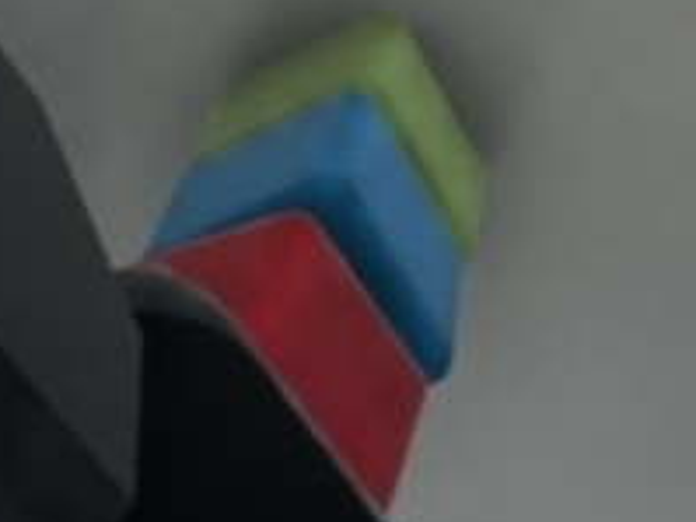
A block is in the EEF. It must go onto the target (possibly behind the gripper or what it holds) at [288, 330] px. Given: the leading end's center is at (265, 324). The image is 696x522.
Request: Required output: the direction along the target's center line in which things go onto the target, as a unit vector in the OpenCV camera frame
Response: [0.22, -0.53, 0.82]
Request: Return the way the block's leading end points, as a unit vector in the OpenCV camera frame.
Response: [0.34, -0.71, 0.62]
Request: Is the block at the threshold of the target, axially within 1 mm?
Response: No
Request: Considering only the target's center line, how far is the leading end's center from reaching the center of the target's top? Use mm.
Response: 9.4 mm
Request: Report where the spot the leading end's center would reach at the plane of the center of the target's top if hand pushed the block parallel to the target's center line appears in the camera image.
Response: (280, 279)
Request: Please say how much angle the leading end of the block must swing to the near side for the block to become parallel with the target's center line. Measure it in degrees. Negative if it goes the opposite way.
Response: -16.2
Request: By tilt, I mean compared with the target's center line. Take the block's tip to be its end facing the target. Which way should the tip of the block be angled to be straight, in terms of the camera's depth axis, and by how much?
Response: Away from the camera, 16.2°
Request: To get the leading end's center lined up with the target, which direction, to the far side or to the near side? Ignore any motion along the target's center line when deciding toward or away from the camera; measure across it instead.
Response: Far side
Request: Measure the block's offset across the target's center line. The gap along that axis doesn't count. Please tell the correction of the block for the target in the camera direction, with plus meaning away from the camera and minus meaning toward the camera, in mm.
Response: +5.4 mm
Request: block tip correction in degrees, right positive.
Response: -3.9
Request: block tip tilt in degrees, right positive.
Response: 3.9
